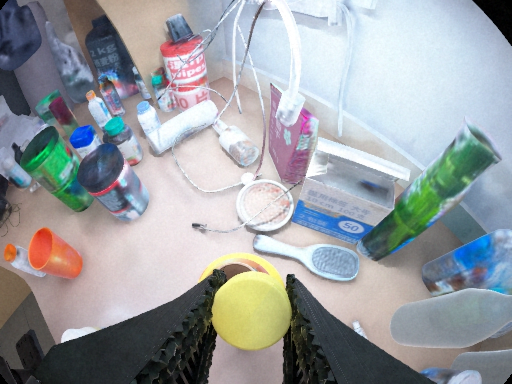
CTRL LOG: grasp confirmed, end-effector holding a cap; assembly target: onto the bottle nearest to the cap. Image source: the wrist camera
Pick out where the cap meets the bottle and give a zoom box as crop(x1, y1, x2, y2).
crop(190, 230, 340, 380)
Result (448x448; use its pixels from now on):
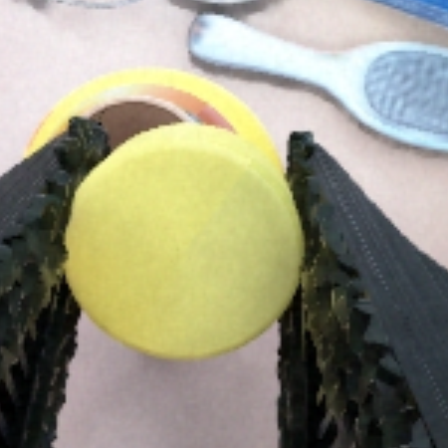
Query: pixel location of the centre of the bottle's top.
(133, 168)
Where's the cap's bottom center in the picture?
(189, 225)
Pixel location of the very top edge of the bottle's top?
(135, 96)
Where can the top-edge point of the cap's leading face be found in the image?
(187, 123)
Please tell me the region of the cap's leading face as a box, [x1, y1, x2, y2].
[85, 123, 295, 319]
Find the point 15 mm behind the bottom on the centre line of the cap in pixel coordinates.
(181, 252)
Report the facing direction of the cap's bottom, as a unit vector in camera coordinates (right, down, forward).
[0.06, 0.29, 0.96]
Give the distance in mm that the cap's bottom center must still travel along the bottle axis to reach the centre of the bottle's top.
Can't tell exactly when looking along the axis: roughly 6 to 18 mm. A look from the side would help.
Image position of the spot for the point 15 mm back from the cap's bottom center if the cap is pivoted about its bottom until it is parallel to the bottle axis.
(189, 221)
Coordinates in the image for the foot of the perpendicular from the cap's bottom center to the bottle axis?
(127, 159)
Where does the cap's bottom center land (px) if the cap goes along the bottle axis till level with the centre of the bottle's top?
(189, 227)
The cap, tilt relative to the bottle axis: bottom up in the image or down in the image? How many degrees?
Up, 15.4 deg
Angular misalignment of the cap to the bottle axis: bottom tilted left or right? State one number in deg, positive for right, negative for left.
4.0
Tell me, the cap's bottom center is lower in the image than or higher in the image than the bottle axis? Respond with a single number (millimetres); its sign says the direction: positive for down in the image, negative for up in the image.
9.8
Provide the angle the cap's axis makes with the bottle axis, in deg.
16.0 deg
